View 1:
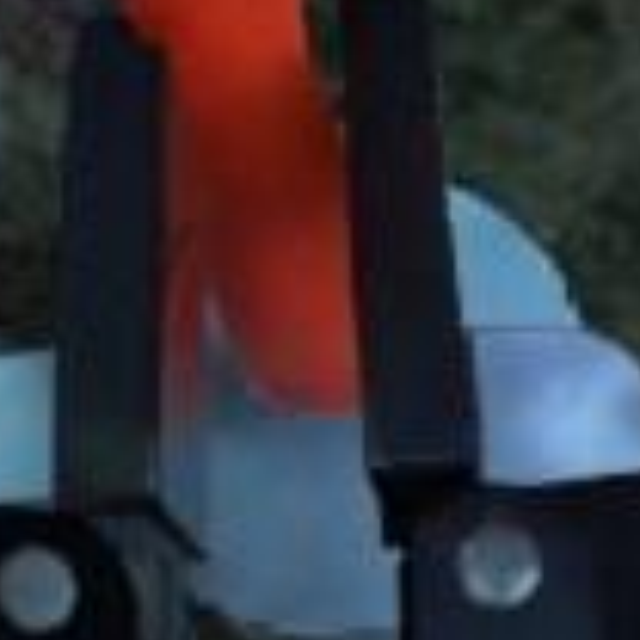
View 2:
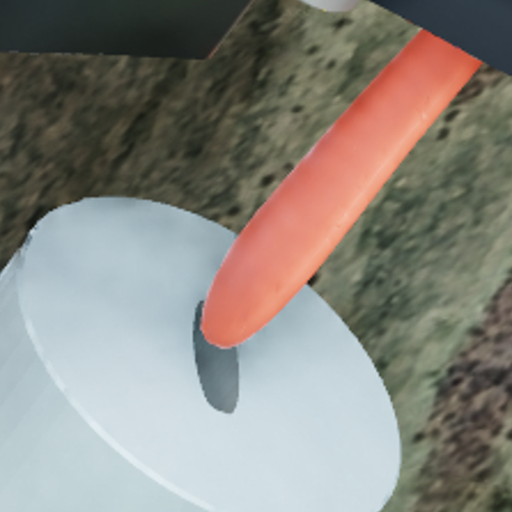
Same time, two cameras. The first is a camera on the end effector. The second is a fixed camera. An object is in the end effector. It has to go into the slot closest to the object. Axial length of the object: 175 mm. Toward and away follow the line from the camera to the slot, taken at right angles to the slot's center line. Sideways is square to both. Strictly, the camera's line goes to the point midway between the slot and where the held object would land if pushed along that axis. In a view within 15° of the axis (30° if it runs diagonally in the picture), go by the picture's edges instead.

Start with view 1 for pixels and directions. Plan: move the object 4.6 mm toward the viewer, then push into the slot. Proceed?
Not yet. That move goes the wrong way. Tilt the object's rear end 2.2° toward the viewer, pivoting on its leading end. Shift the object 4.6 mm away from the viewer. Then push it straight in.
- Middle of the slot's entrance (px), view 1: (333, 387)
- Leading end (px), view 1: (343, 409)
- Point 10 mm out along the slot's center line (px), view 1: (323, 363)
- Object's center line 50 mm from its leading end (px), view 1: (289, 236)
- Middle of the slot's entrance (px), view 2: (216, 355)
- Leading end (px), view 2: (205, 331)
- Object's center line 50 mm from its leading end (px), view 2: (421, 83)
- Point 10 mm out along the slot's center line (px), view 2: (253, 308)
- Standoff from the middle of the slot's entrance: 4.2 mm
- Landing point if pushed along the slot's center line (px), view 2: (190, 351)
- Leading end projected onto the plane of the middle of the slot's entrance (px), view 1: (347, 419)
